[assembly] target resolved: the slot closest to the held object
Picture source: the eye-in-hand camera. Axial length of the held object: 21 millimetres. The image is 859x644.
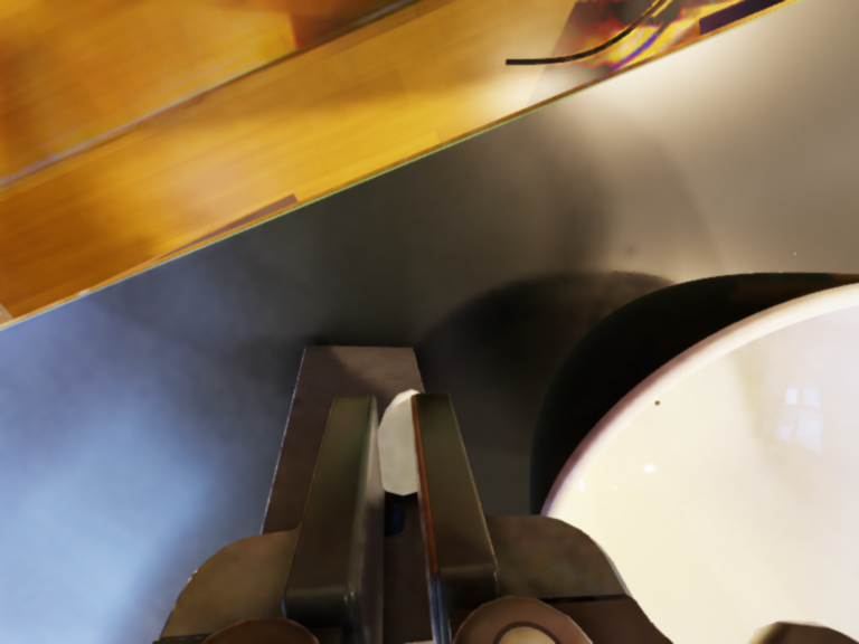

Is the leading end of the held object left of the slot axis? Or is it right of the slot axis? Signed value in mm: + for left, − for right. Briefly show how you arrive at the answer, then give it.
Leading end at (403, 494), slot at (359, 519)
Gap along the axis ≈ 2.9 mm
Pushed straight in, it lands at (401, 506)
Its miss has a component of 40.8 px right
Scale that way ≈ 5.55 px/mm
Offset = 40.8 / 5.55 = 7.4 mm
So: -7.4
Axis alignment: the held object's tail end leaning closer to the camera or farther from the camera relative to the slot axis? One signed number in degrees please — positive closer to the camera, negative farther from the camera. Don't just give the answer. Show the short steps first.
If it were straight, the held object would be seen about 45° from end-on
It's seen about 52° from end-on
Its tail end leans 52 - 45 = 7° farther from the camera, so its leading end points closer to the camera
So: -7
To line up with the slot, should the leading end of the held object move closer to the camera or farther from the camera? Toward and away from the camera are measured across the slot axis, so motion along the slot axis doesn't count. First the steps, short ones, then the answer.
Leading end at (403, 494), slot at (359, 519)
Gap along the axis ≈ 2.9 mm
Pushed straight in, it lands at (401, 506)
Its miss has a component of 15.6 px farther from the camera
Scale that way ≈ 4.48 px/mm
Offset = 15.6 / 4.48 = 3.5 mm
So: closer
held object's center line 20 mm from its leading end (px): (411, 394)
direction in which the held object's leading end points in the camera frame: [-0.09, 0.96, 0.27]
